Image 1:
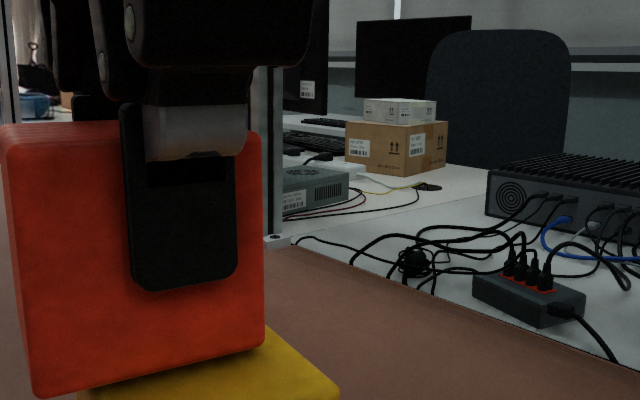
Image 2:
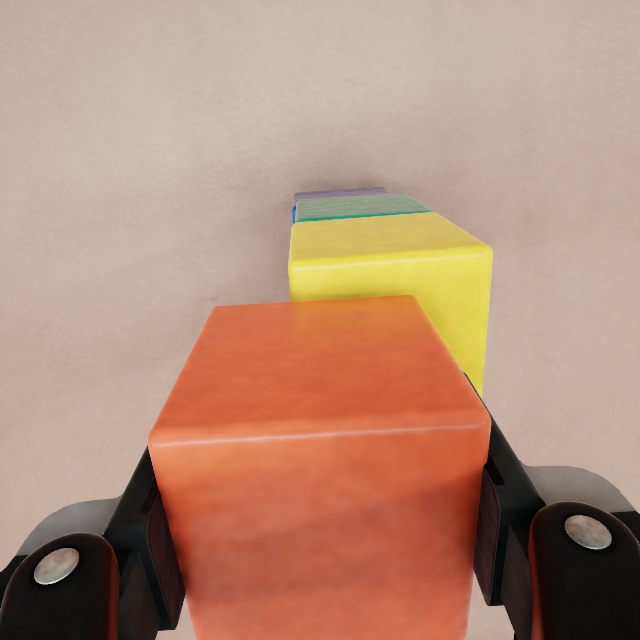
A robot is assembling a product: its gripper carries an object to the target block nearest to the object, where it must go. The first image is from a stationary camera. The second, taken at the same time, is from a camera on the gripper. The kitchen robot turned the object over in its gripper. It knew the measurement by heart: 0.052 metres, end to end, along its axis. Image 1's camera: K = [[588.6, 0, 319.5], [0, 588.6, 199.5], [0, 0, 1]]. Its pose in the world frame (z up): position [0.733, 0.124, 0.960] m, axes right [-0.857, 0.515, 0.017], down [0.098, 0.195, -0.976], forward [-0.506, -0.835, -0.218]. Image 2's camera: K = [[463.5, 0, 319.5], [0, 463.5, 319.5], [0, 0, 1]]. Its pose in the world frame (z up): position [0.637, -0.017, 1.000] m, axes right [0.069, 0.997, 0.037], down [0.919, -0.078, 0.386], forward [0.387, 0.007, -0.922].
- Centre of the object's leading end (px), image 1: [135, 331]
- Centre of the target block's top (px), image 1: [199, 362]
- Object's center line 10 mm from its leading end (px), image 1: [133, 294]
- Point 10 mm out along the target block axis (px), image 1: [197, 322]
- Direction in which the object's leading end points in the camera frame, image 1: [0.00, 0.98, 0.21]
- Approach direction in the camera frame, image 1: [-0.02, 0.98, 0.22]
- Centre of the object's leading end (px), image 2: [319, 387]
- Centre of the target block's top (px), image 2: [392, 345]
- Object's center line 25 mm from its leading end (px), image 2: [322, 449]
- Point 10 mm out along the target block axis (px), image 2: [400, 364]
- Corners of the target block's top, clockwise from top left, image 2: [287, 263], [495, 247], [482, 416], [304, 430]
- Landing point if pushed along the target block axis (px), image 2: [318, 383]
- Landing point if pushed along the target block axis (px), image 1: [136, 338]

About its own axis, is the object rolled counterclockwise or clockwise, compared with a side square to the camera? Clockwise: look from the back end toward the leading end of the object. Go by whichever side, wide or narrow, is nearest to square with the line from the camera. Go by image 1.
Counterclockwise

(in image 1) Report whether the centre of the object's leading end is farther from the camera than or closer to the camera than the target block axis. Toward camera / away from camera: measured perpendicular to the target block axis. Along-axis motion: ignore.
Farther

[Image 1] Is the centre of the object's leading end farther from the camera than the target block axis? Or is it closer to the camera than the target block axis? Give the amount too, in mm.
16.6 mm farther

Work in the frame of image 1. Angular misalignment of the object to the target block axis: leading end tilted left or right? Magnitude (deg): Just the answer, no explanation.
0.7 degrees right

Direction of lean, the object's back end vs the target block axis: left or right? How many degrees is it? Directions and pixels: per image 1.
0.7 degrees left

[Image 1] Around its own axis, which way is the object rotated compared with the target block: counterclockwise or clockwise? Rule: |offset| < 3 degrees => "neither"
neither
